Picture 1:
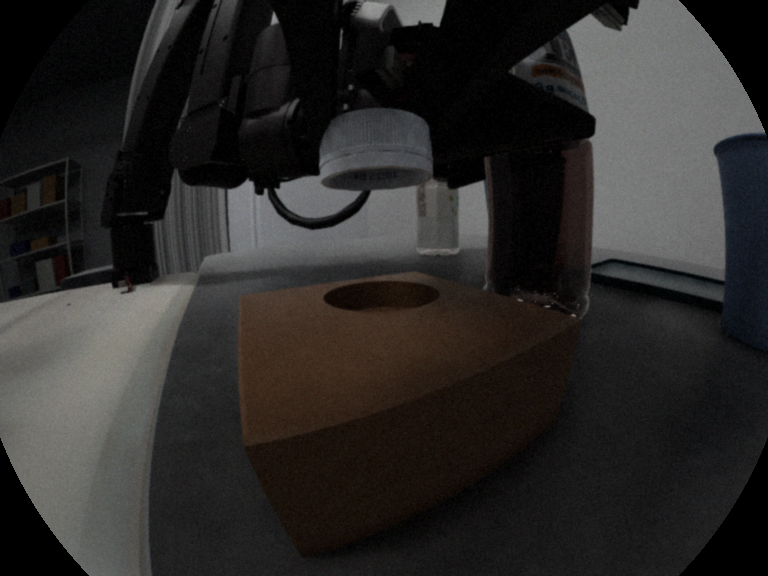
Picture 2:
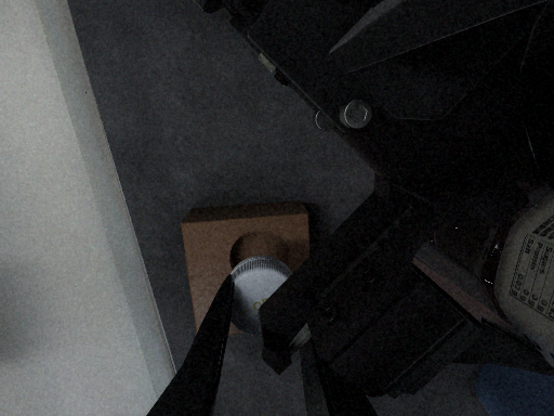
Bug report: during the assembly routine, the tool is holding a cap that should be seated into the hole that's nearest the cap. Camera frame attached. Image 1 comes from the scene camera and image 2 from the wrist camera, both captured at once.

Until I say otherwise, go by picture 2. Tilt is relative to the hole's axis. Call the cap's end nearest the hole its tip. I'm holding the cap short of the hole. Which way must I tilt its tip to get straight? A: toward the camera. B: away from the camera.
A
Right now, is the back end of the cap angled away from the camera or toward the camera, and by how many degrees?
Toward the camera, 4.2 degrees
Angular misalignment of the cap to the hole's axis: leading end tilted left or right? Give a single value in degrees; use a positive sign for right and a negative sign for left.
-0.5
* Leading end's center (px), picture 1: [377, 180]
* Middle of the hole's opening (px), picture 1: [381, 293]
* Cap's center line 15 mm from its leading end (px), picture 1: [374, 129]
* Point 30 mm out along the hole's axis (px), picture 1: [377, 185]
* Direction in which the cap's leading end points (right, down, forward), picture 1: [0.06, 0.98, 0.17]
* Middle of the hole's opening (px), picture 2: [260, 258]
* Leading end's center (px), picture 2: [261, 287]
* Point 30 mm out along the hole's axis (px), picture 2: [261, 285]
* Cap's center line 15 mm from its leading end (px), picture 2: [262, 303]
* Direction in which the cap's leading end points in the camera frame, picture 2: [-0.08, -0.18, 0.98]
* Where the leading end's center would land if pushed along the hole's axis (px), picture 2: [259, 258]
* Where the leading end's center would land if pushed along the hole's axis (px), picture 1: [380, 293]
